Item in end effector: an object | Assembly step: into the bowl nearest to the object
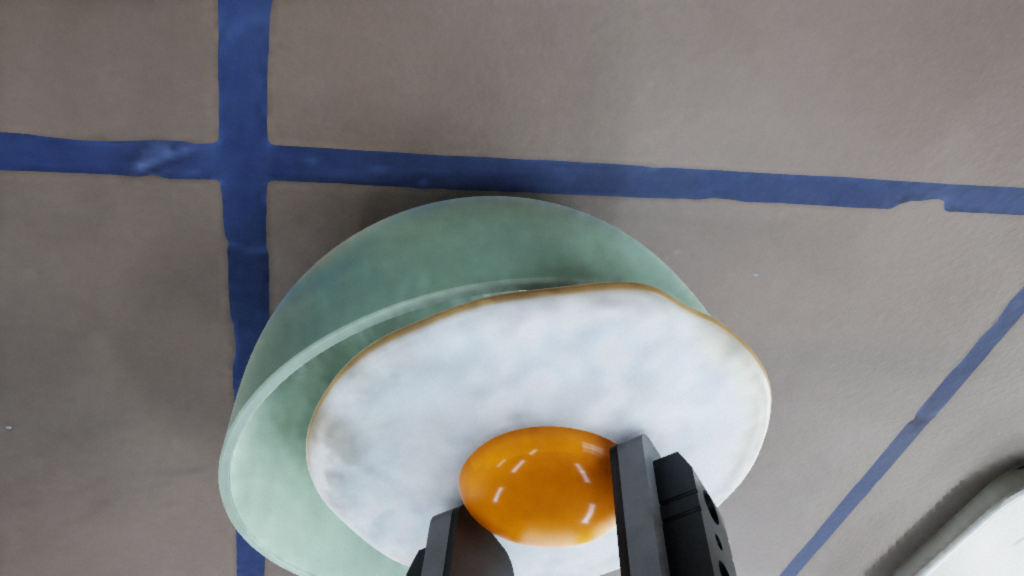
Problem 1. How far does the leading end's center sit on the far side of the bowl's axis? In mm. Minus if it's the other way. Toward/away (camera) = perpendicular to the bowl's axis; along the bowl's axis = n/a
-17.3

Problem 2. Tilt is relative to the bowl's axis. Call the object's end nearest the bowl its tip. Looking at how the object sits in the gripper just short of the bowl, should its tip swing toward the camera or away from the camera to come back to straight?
Its tip should swing 4° toward the camera.

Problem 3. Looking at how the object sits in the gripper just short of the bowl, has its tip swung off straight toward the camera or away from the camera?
Its tip has swung 4° away from the camera.

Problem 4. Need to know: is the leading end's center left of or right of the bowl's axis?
right

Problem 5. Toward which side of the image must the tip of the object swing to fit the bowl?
Left

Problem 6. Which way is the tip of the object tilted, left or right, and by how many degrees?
Right, 5 degrees

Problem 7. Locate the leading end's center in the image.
(547, 447)

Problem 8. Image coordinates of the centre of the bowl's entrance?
(496, 470)

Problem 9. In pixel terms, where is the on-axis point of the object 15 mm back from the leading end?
(556, 510)

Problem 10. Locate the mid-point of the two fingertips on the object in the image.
(559, 528)

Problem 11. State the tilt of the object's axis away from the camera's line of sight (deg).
53°

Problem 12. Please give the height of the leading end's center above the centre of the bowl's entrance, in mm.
8.3 mm

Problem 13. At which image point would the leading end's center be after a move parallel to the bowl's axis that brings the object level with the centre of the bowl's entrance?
(539, 414)

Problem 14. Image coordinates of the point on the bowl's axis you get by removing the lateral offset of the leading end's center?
(502, 502)
